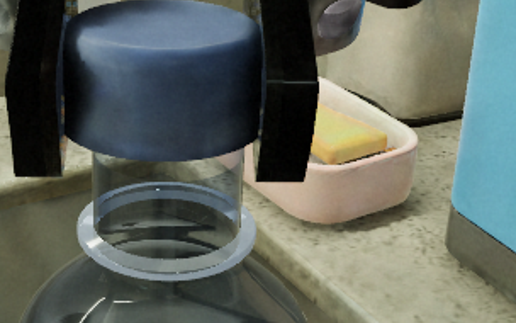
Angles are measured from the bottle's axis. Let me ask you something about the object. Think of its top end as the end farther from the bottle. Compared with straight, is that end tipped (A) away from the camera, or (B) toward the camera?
A
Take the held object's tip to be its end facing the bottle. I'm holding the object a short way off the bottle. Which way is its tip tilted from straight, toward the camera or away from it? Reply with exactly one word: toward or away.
toward
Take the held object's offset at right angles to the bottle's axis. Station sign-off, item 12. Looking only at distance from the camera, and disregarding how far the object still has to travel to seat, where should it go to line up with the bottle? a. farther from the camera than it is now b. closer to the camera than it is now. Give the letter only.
a
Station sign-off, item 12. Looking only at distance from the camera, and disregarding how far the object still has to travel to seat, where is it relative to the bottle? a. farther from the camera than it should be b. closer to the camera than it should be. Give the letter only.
b
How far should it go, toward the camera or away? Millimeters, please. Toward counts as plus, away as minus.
-3.1 mm
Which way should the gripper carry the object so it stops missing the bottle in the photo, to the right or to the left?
It should carry it to the right.
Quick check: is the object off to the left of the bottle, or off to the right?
It's off to the left.
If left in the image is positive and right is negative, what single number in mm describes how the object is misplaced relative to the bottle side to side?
+1.2 mm
